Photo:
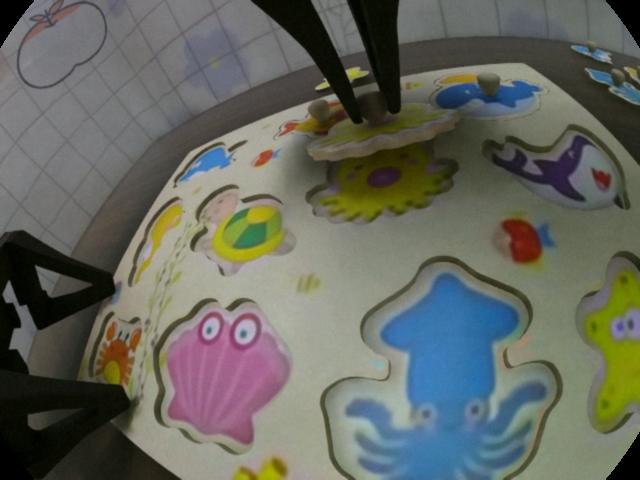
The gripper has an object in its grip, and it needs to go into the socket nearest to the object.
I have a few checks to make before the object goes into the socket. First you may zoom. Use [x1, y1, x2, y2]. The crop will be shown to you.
[220, 20, 480, 280]
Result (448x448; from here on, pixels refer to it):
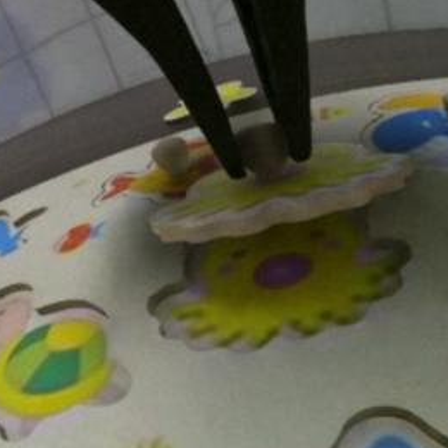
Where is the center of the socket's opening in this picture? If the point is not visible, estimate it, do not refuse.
(273,258)
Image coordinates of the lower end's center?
(279,189)
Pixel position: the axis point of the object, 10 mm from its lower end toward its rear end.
(266,148)
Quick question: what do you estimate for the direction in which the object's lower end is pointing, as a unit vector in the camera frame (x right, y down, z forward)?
[0.35, 0.76, 0.55]
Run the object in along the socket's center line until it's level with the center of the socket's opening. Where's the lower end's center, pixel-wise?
(289,227)
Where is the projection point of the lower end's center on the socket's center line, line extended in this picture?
(261,218)
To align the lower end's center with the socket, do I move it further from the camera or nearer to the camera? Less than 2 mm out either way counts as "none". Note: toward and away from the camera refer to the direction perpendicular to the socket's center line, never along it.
Nearer
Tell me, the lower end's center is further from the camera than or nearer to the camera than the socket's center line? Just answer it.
Further
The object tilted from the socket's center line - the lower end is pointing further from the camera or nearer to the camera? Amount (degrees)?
14° nearer
